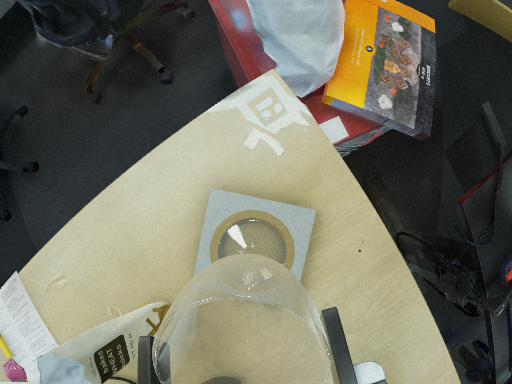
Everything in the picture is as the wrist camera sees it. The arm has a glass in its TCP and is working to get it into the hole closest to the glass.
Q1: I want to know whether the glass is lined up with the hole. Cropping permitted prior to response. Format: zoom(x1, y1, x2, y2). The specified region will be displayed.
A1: zoom(80, 114, 350, 384)
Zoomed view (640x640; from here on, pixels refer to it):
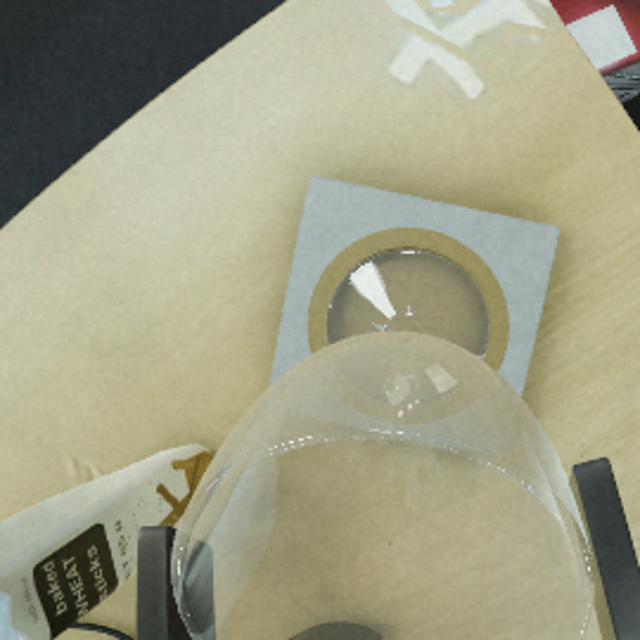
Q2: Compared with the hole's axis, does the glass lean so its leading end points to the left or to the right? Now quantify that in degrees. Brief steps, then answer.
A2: Leading end at [407, 330]
50 mm back along its center line: [404, 361]
If it were straight, that would be at [402, 353]
The difference has a component of 1.3 px to the right
At about 2.47 px/mm, that's 1.3 / 2.47 = 0.5 mm
Its tail end leans asin(0.5 / 50) = 1° that way, so its leading end points to the left
=> 1° left
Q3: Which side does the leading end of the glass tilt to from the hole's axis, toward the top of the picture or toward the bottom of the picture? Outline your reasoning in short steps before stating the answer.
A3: Leading end at [407, 330]
50 mm back along its center line: [404, 361]
If it were straight, that would be at [402, 353]
The difference has a component of 8.2 px toward the bottom of the picture
At about 2.37 px/mm, that's 8.2 / 2.37 = 3.5 mm
Its tail end leans asin(3.5 / 50) = 4° that way, so its leading end points toward the top of the picture
=> up
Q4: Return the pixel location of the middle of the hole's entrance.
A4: [407, 328]
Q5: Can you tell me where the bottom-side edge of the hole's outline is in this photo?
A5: [407, 406]
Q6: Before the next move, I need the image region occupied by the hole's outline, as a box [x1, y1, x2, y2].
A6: [326, 247, 489, 406]
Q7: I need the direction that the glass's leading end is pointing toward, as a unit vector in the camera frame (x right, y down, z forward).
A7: [0.01, -0.03, 1.00]
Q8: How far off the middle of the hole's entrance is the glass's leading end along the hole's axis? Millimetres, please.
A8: Can't tell exactly from nearly end-on: about 1 to 33 mm. A side view would help.
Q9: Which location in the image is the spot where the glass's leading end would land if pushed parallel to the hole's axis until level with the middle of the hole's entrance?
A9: [408, 328]
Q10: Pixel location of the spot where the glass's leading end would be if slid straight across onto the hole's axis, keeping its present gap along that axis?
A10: [407, 330]
